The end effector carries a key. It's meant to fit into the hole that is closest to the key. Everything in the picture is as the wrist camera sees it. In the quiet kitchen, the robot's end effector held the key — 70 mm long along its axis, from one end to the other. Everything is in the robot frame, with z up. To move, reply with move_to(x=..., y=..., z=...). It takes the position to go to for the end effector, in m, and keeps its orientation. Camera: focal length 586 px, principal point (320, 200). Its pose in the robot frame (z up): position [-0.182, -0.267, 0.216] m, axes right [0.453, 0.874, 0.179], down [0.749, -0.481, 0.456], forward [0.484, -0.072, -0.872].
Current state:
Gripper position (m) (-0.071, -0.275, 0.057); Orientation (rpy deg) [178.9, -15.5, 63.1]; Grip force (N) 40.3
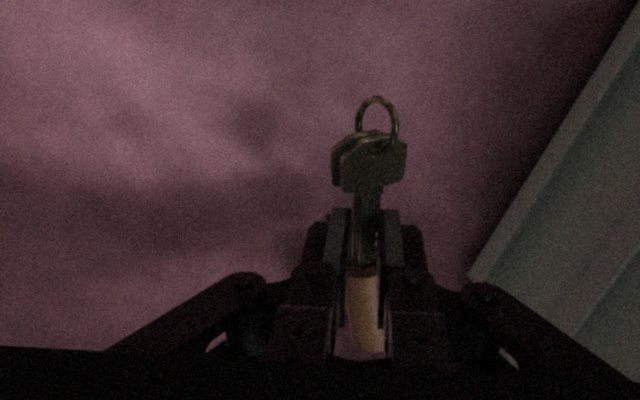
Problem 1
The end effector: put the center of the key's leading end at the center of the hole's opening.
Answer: move_to(x=-0.067, y=-0.275, z=0.054)
